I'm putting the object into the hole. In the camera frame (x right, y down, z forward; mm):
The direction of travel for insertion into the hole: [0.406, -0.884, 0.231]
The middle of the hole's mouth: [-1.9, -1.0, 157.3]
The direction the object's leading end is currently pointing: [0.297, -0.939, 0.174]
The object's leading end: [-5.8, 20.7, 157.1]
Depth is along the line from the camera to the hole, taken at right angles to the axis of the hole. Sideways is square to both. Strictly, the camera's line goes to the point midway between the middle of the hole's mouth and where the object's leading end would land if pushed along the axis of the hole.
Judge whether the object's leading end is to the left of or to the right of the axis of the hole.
right
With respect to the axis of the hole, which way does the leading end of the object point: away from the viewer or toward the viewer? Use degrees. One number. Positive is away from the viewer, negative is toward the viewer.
-3
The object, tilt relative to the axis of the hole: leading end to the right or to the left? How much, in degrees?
left, 7°
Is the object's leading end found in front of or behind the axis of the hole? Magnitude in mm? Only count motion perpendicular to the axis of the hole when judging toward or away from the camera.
behind, 4.8 mm
